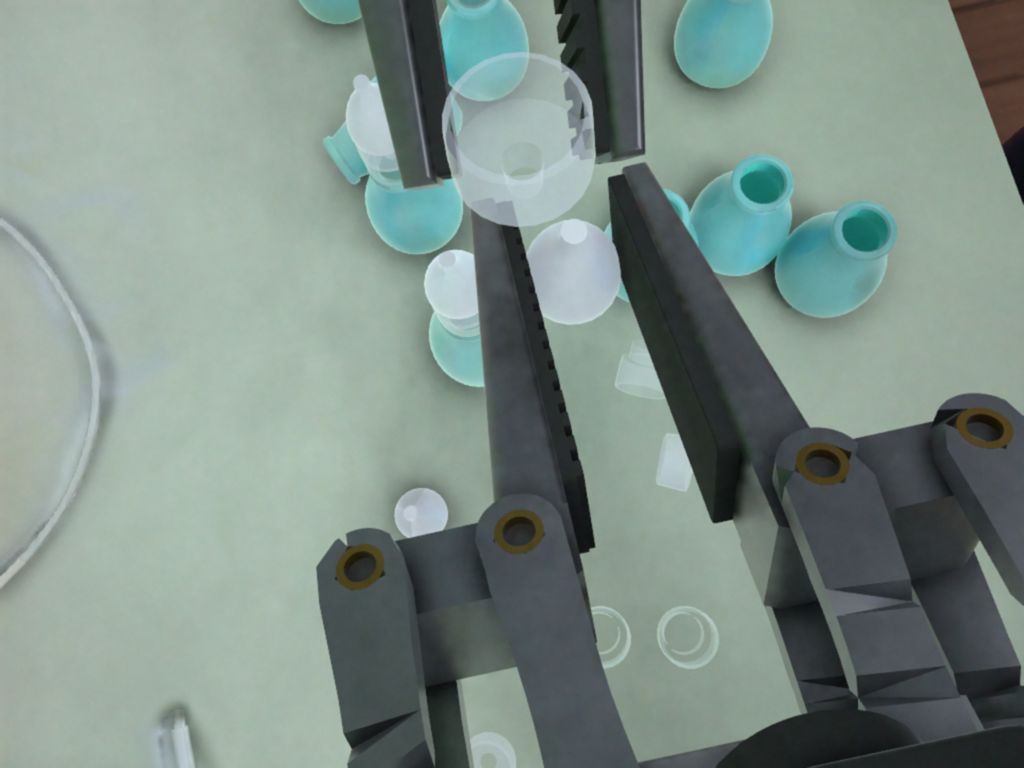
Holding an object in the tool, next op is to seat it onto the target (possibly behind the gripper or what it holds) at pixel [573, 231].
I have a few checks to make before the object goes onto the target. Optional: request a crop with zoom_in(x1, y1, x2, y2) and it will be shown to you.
zoom_in(430, 70, 630, 270)
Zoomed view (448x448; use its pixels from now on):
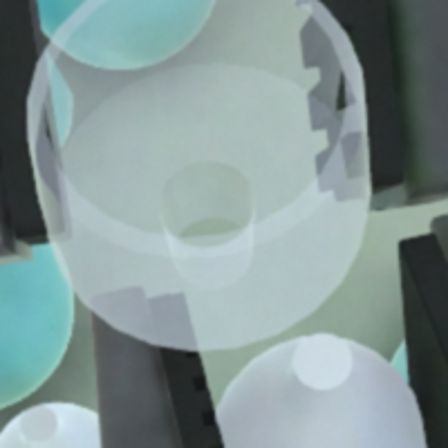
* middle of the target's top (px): (322, 361)
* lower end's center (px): (212, 253)
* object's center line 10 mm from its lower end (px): (202, 169)
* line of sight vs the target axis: 21°
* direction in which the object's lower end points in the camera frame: [0.07, 0.26, 0.96]
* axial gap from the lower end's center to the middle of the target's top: 20.9 mm
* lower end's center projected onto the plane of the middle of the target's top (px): (224, 370)
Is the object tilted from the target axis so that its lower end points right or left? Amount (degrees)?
1° right
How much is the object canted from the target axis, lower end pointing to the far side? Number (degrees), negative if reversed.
-5
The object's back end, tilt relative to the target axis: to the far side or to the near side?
far side
